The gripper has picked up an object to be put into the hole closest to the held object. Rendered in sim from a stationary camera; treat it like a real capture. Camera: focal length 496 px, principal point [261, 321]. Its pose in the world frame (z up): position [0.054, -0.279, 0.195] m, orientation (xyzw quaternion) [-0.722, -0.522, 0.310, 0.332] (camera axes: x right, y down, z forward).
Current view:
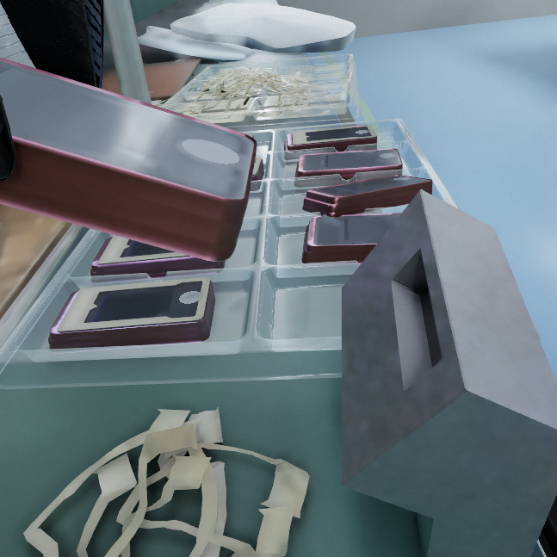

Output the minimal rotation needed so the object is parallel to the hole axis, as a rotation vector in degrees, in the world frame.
[-9, 3, -1]
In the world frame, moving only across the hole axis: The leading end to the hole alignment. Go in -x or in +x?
-x
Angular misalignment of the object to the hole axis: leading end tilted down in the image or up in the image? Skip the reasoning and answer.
Up
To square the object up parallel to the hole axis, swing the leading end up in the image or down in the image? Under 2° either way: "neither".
Down
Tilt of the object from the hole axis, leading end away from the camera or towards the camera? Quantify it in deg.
Towards, 3.4°
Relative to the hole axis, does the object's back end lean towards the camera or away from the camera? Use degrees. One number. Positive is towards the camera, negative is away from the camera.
-3.4
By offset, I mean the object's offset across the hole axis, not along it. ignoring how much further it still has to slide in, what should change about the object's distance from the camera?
make it farther
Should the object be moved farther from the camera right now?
Yes
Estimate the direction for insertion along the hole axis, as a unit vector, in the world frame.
[0.27, 0.81, -0.53]
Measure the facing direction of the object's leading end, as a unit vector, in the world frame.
[0.28, 0.88, -0.37]
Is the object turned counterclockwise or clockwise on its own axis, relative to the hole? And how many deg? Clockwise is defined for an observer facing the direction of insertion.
Counterclockwise, 8.8°
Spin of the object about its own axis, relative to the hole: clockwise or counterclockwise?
Counterclockwise
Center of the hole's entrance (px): [412, 313]
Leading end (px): [247, 195]
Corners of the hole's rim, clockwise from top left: [420, 247], [442, 359], [403, 392], [390, 280]
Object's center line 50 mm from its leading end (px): [61, 140]
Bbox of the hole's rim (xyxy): [390, 247, 442, 392]
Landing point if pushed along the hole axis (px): [445, 290]
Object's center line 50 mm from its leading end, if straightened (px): [66, 107]
